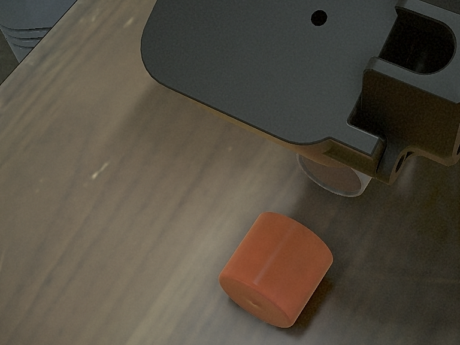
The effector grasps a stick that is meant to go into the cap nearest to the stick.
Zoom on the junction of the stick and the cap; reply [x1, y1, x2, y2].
[230, 110, 430, 310]
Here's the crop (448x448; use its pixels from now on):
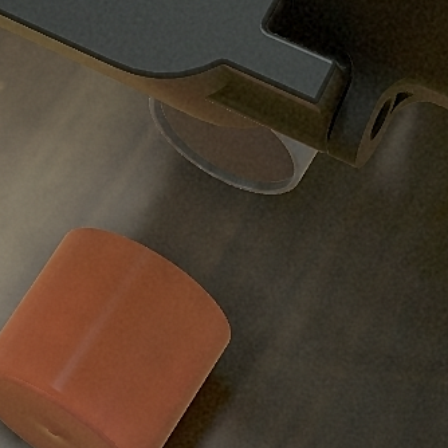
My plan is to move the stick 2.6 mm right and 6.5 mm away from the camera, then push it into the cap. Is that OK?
Yes. It's already straight, so go ahead.
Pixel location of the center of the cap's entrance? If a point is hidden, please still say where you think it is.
[146, 289]
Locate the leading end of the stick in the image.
[222, 139]
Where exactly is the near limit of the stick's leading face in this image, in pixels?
[244, 105]
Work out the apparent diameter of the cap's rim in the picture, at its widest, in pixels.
182 px
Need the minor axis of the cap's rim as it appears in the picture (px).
65 px
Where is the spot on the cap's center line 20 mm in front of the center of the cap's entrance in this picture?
[216, 182]
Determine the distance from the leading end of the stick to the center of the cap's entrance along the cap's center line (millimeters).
23.1 mm
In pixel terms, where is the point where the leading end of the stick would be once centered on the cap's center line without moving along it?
[226, 166]
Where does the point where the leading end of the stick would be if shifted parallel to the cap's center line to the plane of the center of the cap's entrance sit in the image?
[140, 264]
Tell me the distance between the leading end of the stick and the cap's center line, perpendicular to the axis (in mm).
7.0 mm
